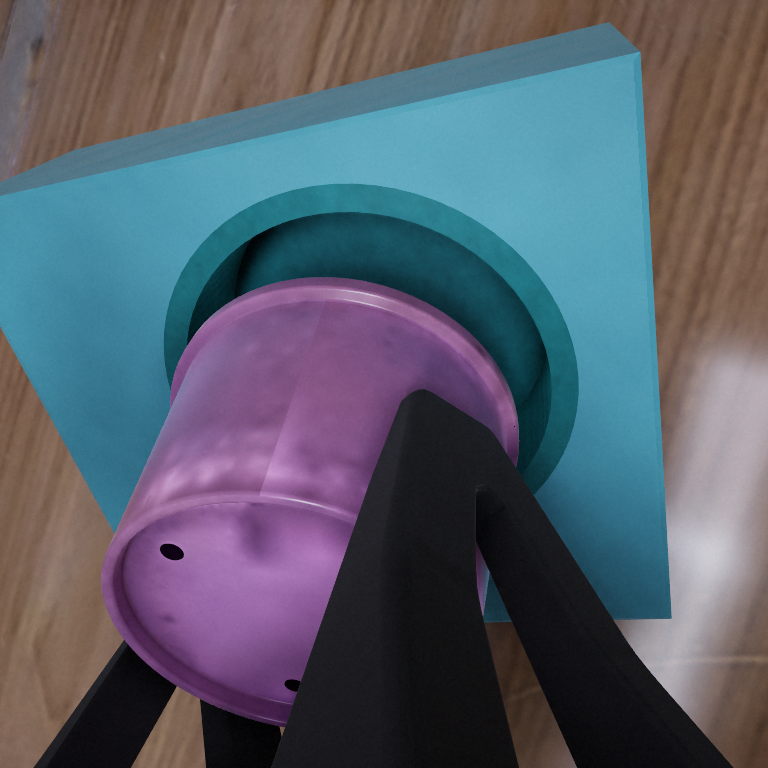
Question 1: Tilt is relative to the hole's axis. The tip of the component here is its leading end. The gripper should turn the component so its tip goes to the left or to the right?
So the tip goes to the right.

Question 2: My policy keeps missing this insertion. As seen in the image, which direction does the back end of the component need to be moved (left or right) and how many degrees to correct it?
Left, 3 degrees

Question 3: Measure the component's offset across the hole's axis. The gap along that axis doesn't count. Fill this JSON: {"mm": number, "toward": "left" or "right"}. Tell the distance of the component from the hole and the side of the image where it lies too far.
{"mm": 0.6, "toward": "left"}

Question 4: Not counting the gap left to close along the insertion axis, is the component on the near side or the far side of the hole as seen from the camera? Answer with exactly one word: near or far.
far

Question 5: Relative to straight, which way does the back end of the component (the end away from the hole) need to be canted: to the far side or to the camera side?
Camera side
